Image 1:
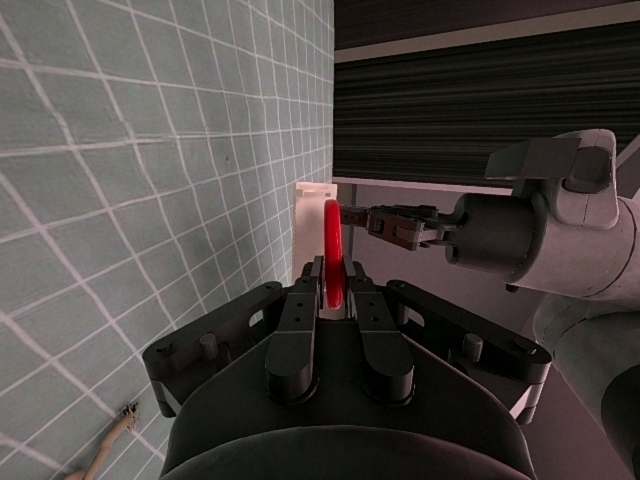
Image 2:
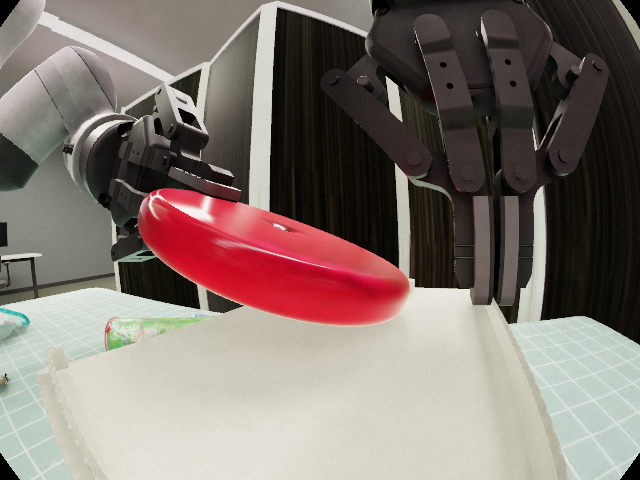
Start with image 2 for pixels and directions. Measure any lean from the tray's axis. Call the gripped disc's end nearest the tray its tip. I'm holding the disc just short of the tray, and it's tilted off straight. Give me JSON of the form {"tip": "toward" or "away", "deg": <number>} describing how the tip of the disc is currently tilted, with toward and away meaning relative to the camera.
{"tip": "away", "deg": 6}
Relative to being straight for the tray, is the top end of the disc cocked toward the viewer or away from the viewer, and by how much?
Toward the viewer, 6°
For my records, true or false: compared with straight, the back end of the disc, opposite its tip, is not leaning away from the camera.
True
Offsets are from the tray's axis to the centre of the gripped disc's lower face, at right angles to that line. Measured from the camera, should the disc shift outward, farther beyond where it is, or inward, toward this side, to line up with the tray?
Inward
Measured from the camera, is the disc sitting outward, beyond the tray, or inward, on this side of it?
Outward
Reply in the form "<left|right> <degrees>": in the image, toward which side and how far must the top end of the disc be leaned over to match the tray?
left 21
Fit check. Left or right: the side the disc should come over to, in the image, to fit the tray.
Right
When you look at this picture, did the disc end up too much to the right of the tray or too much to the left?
left
